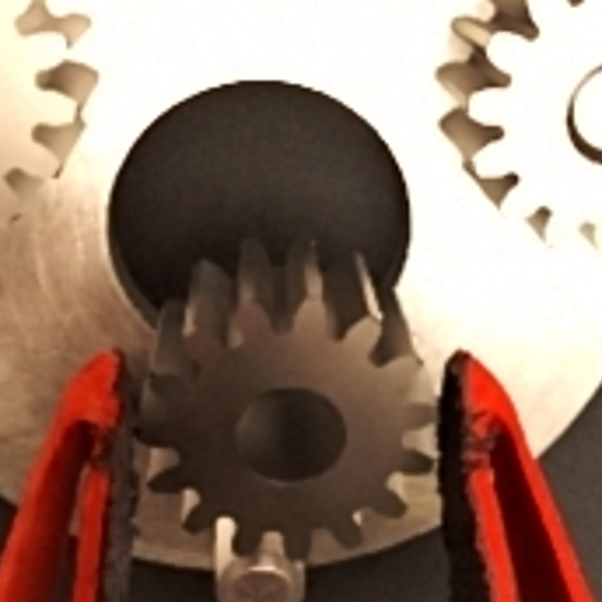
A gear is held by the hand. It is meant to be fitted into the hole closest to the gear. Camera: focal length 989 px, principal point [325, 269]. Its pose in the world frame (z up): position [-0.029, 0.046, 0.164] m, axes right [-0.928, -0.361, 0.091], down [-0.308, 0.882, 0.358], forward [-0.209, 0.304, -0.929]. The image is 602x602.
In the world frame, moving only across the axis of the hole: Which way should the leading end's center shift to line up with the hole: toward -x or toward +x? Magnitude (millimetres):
+x, 9 mm
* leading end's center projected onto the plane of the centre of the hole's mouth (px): [281, 328]
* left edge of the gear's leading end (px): [153, 369]
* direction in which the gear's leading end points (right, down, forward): [-0.07, -0.36, 0.93]
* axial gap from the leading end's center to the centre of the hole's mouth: 11 mm
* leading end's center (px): [284, 356]
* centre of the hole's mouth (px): [262, 230]
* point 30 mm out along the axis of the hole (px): [268, 300]

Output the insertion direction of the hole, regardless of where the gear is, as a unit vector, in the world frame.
[0.00, 0.00, -1.00]

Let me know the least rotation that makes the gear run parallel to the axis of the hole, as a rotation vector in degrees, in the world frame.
[0, -1, 0]

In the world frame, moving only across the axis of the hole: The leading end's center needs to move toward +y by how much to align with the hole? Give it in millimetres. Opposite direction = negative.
-16

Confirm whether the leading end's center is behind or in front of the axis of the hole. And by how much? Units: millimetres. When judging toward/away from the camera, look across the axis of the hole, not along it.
behind, 18 mm

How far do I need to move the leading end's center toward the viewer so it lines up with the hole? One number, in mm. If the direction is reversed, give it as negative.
+18
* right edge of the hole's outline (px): [413, 214]
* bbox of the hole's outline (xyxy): [108, 77, 412, 366]
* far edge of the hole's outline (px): [277, 366]
